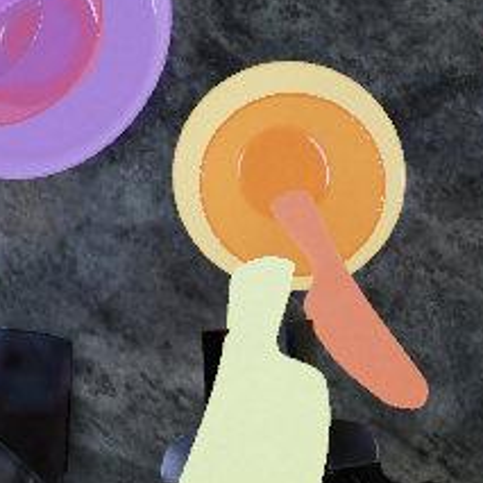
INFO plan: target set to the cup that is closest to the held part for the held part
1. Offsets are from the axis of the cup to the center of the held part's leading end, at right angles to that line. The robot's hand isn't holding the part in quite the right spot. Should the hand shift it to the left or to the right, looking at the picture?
It should shift it to the right.
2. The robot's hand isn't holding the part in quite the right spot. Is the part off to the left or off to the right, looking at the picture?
It's off to the left.
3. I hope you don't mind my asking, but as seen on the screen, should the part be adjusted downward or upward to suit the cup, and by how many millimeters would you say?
Upward, 28.4 mm
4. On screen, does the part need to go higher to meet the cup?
Yes
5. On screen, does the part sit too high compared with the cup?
No
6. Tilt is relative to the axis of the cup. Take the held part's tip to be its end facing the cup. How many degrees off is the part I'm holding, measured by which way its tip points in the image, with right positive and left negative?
4°
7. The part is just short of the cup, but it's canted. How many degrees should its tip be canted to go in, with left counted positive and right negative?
+4°
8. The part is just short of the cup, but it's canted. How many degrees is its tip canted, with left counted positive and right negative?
-4°
